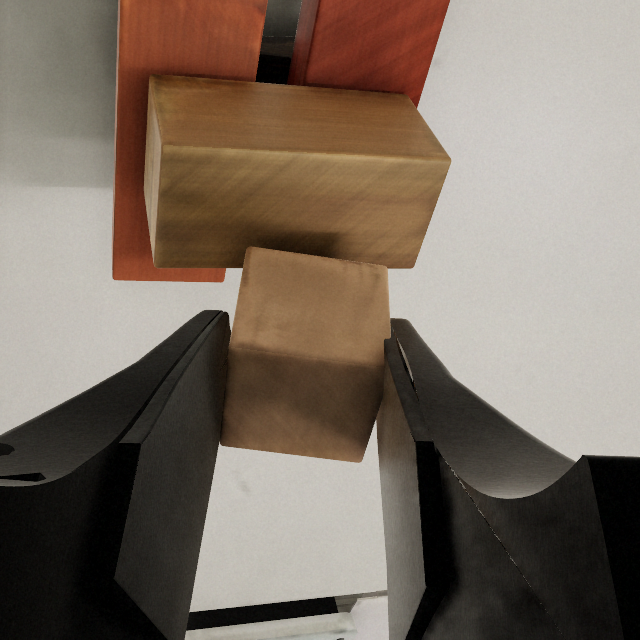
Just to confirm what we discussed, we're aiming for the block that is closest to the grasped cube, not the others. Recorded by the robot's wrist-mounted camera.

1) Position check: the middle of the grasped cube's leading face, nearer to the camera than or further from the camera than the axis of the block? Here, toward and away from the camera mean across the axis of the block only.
Further
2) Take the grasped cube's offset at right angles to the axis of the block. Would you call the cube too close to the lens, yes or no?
No
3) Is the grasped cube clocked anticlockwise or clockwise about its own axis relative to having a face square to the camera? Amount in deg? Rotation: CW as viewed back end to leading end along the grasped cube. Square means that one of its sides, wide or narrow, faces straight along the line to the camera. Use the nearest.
Clockwise, 5 degrees
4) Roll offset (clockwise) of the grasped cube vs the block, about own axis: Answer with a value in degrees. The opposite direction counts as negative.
-3
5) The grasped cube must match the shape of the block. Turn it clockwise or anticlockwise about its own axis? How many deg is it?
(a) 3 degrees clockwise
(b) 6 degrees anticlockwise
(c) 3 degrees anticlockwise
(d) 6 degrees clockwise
a
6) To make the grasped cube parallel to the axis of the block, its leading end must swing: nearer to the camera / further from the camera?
Nearer
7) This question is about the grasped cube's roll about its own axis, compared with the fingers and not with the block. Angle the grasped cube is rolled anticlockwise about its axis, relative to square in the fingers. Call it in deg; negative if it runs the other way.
-8
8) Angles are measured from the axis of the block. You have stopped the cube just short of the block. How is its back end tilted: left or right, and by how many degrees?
Left, 15°
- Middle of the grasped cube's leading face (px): (308, 306)
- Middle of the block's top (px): (303, 215)
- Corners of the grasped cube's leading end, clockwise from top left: (246, 243), (388, 264), (361, 361), (236, 344)
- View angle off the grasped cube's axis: 42 degrees
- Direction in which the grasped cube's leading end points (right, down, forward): [0.04, -0.68, 0.73]
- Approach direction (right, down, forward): [-0.23, -0.68, 0.70]
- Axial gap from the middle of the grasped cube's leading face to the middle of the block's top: 7 mm
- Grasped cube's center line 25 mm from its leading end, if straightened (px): (336, 392)
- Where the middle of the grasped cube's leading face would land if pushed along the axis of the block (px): (301, 286)
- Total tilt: 15 degrees
